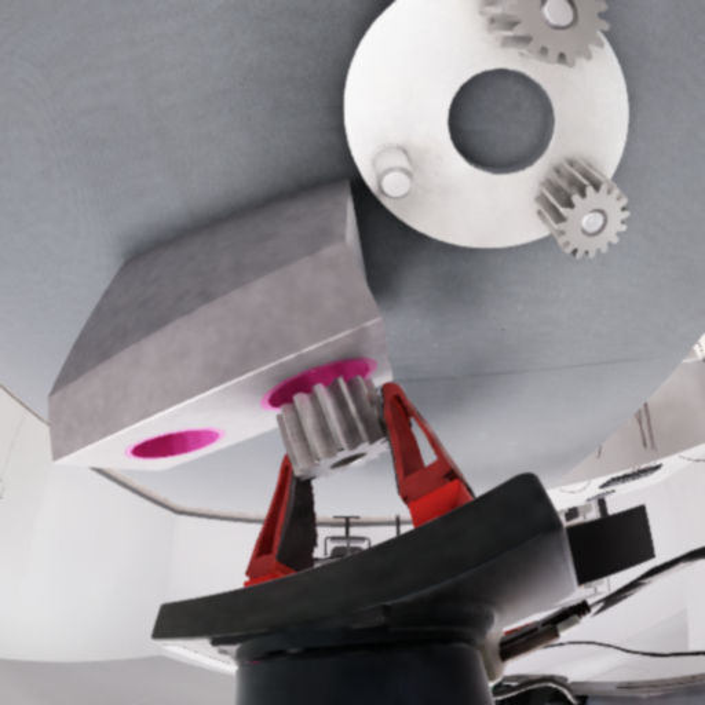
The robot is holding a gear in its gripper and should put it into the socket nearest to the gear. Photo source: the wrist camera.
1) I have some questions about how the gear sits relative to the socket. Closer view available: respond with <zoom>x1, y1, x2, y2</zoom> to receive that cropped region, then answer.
<zoom>240, 310, 430, 500</zoom>
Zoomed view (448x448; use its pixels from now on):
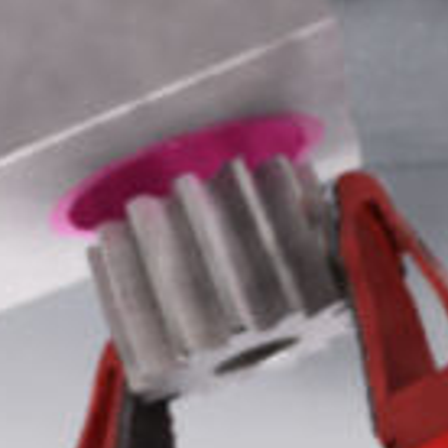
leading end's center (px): [203, 220]
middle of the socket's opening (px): [189, 182]
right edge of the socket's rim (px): [307, 138]
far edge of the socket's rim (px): [199, 211]
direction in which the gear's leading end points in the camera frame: [-0.36, -0.81, 0.46]
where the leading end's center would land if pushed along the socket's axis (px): [188, 177]
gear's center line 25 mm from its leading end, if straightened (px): [255, 356]

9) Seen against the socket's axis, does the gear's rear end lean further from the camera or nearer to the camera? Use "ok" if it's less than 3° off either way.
nearer

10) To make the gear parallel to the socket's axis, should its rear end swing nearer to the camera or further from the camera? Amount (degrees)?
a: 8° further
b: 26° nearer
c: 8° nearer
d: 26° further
a
